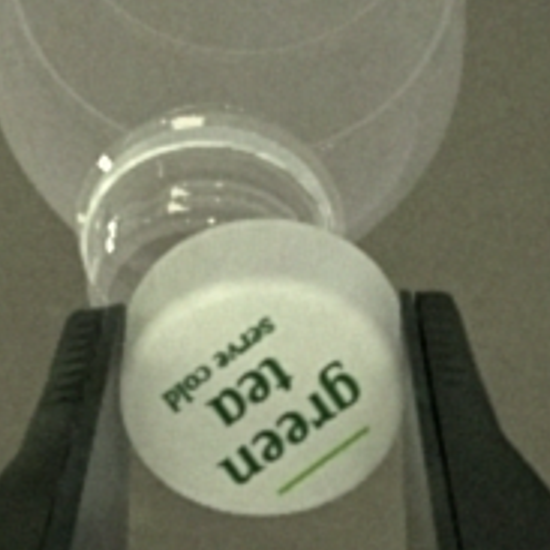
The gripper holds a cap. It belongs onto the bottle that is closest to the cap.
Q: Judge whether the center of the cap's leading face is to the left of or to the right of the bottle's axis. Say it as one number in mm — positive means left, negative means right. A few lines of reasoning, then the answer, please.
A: Leading end at (265, 339), bottle at (203, 310)
Gap along the axis ≈ 8.8 mm
Pushed straight on, it lands at (267, 292)
Its miss has a component of 62.6 px right
Scale that way ≈ 8.88 px/mm
Offset = 62.6 / 8.88 = 7.0 mm
Answer: -7.0
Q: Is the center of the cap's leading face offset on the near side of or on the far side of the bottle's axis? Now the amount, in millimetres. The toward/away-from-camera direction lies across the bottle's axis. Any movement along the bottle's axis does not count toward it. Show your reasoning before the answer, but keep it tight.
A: Leading end at (265, 339), bottle at (203, 310)
Gap along the axis ≈ 8.8 mm
Pushed straight on, it lands at (267, 292)
Its miss has a component of 21.8 px to the near side
Scale that way ≈ 7.17 px/mm
Offset = 21.8 / 7.17 = 3.0 mm
Answer: near side, 3.0 mm
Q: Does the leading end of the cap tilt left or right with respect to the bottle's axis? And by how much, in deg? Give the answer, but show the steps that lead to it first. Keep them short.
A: Leading end at (265, 339)
10 mm back along its center line: (264, 391)
If it were straight, that would be at (263, 397)
The difference has a component of 0.4 px right
At about 9.6 px/mm, that's 0.4 / 9.6 = 0.0 mm
Its tail end leans asin(0.0 / 10) = 0° that way
Answer: 0°
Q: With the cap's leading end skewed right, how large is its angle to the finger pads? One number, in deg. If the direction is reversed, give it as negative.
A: 0
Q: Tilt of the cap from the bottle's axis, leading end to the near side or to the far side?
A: far side
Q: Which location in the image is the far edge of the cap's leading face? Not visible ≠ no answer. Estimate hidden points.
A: (257, 454)
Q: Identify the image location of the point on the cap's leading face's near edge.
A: (274, 217)
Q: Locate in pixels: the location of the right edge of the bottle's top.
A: (313, 316)
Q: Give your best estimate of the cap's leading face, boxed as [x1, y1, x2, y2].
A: [124, 217, 404, 454]
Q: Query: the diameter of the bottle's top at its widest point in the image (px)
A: 219 px
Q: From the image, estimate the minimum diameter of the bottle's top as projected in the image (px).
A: 175 px
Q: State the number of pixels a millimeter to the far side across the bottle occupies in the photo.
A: 7.1
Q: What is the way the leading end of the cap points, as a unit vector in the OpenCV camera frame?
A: [-0.07, -0.43, 0.90]
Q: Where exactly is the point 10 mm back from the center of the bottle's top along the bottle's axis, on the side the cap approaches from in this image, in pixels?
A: (198, 365)
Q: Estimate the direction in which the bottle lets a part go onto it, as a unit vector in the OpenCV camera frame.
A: [-0.06, -0.51, 0.86]
